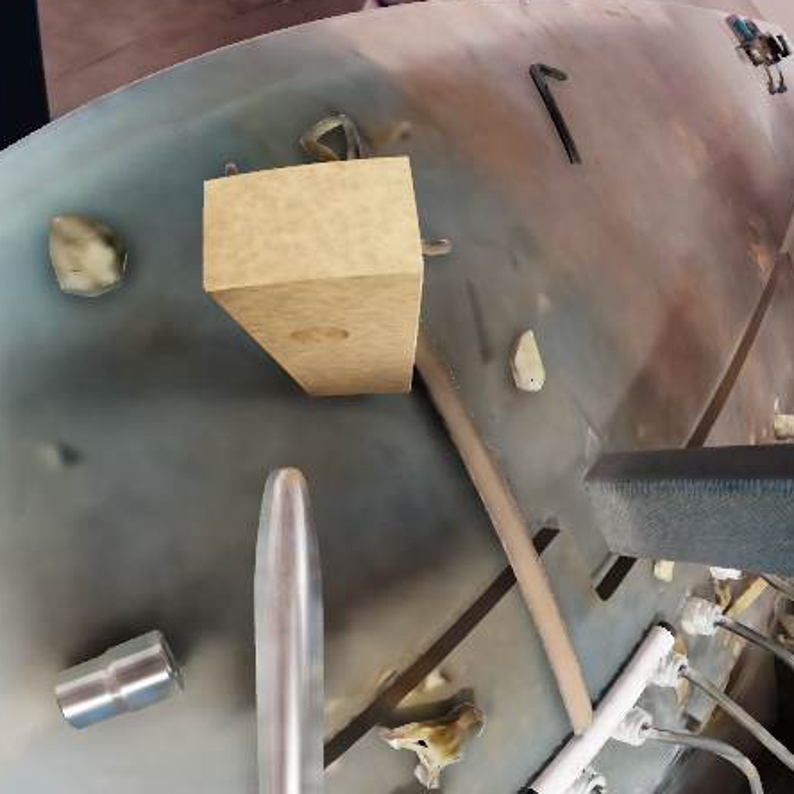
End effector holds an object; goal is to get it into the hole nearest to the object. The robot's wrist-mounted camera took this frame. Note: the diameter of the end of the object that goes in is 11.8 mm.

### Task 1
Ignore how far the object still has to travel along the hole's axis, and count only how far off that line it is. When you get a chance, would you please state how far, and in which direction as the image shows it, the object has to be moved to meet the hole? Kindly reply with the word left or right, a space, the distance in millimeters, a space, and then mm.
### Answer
right 8.2 mm
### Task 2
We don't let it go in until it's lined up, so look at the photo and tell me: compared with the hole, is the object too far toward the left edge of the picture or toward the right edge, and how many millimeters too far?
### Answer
Toward the left edge, 8.2 mm
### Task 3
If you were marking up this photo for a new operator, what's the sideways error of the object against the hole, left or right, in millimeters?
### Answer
Left, 8.2 mm
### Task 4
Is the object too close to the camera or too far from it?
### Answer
Too far
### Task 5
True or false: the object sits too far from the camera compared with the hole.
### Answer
True
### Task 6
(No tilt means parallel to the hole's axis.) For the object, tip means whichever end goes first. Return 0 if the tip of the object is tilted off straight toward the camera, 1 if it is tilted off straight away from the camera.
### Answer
1
